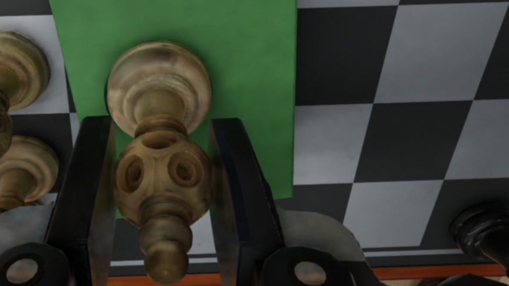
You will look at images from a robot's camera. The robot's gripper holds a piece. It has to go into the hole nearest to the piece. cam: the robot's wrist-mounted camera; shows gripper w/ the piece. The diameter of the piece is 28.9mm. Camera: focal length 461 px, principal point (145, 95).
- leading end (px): (158, 84)
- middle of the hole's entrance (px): (158, 95)
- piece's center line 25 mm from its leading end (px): (161, 132)
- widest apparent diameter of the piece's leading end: 99 px
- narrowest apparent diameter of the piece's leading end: 87 px
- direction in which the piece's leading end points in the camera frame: [-0.01, -0.48, 0.88]
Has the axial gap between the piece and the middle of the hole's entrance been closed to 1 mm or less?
yes
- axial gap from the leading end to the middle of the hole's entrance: 0 mm
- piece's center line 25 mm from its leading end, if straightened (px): (164, 132)
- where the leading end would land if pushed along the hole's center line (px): (158, 84)
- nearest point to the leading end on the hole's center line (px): (158, 96)
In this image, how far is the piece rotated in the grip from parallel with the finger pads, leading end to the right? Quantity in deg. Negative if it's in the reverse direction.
-1
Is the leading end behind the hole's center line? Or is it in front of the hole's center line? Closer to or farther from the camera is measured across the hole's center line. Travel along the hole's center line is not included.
in front
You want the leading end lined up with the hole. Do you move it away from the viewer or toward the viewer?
away
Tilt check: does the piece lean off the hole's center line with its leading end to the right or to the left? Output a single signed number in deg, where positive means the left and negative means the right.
-1
